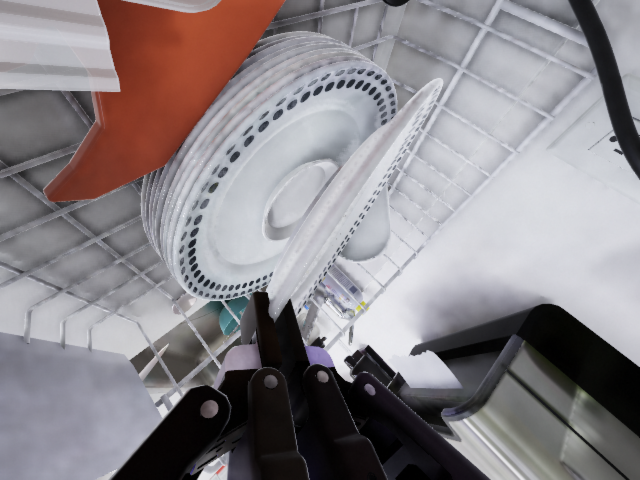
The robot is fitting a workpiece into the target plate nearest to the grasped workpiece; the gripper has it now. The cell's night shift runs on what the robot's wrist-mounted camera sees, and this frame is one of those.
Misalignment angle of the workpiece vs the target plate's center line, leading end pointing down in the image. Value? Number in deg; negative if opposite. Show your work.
Leading end at (319, 223)
20 mm back along its center line: (337, 235)
If it were straight, that would be at (334, 237)
The difference has a component of 3.7 px up in the image
At about 1.12 px/mm, that's 3.7 / 1.12 = 3.3 mm
Its back end leans asin(3.3 / 20) = 9° that way, so its leading end points down in the image
So: +9
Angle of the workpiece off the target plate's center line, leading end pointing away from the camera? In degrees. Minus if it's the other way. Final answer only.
-10
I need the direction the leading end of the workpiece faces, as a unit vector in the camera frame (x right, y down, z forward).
[-0.82, -0.55, 0.12]
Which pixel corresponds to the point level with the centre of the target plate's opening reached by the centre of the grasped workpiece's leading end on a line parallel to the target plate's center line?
(298, 203)
